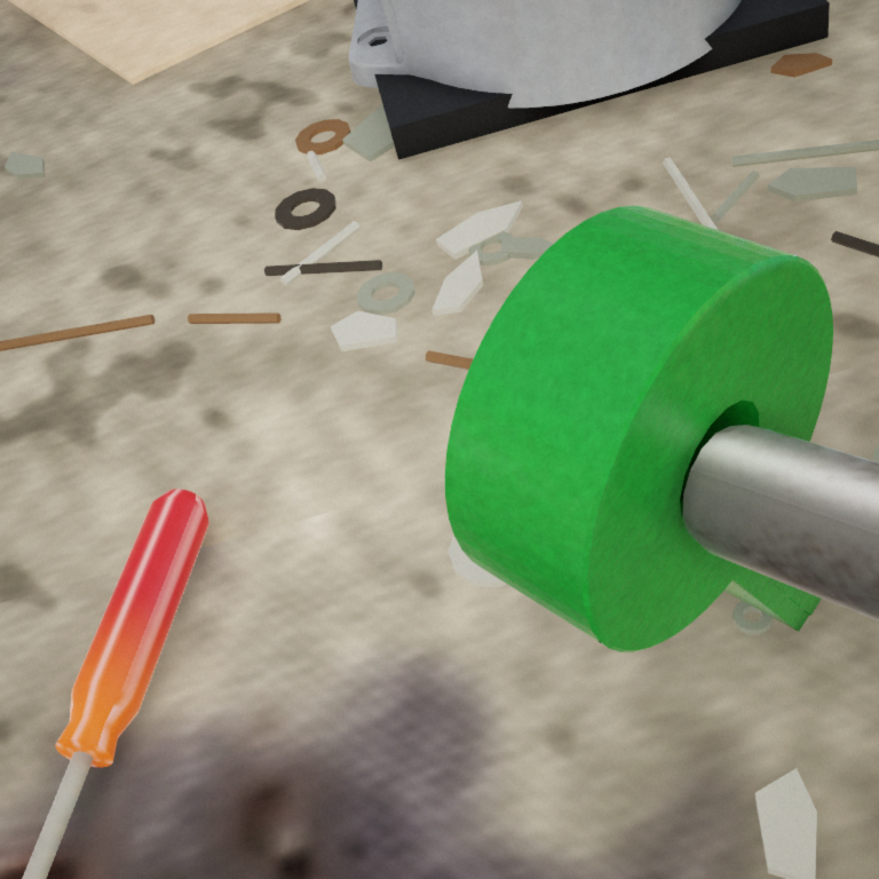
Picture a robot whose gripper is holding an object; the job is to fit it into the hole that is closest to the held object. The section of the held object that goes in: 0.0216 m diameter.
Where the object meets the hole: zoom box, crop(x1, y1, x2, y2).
crop(499, 290, 879, 670)
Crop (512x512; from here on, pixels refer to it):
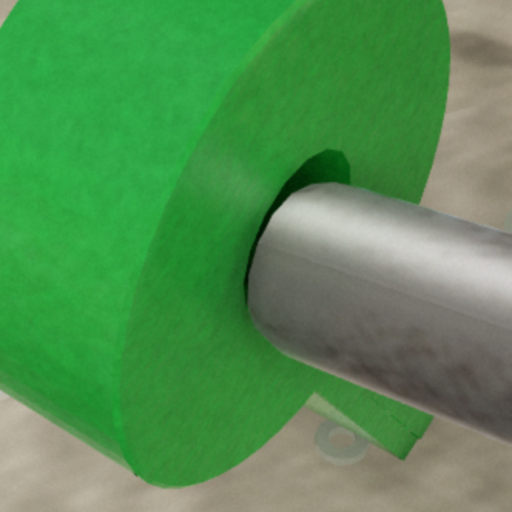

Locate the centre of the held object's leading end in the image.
(297, 262)

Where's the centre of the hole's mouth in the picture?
(298, 235)

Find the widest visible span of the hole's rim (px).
185 px

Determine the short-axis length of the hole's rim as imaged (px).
74 px

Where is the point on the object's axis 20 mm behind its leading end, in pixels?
(447, 315)

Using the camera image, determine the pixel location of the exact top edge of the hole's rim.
(341, 150)

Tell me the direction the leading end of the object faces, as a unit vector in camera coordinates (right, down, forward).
[-0.67, -0.27, 0.69]

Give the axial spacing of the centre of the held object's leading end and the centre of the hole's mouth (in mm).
2.7 mm

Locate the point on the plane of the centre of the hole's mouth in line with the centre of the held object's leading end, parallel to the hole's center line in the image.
(278, 253)

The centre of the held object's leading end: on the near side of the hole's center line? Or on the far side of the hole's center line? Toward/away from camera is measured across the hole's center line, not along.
Near side

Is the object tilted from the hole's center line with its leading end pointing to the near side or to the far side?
Far side

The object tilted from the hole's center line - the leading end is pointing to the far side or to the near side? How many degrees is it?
Far side, 7°

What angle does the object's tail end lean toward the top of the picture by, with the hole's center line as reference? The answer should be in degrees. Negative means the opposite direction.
6
